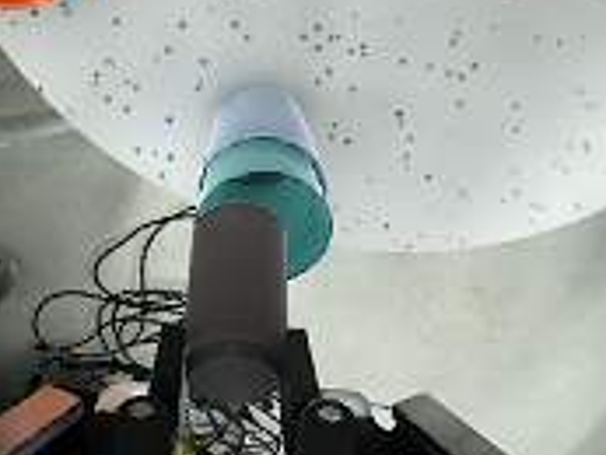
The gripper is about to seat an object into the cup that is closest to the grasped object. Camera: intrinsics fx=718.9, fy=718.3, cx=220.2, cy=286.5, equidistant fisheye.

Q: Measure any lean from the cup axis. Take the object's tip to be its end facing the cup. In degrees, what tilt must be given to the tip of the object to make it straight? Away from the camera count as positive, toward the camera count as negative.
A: +13°

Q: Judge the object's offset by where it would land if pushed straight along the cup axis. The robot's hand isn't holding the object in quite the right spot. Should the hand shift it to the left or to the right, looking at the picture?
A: It should shift it to the right.

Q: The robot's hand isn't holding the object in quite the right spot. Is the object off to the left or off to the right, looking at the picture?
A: It's off to the left.

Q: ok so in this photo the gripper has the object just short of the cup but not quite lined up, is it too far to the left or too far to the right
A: too far to the left

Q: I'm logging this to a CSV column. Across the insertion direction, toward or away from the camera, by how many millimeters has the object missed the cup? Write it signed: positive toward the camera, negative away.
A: 20

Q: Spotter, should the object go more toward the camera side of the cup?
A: No

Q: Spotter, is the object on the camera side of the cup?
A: Yes

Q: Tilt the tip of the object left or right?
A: Left

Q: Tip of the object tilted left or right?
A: Right
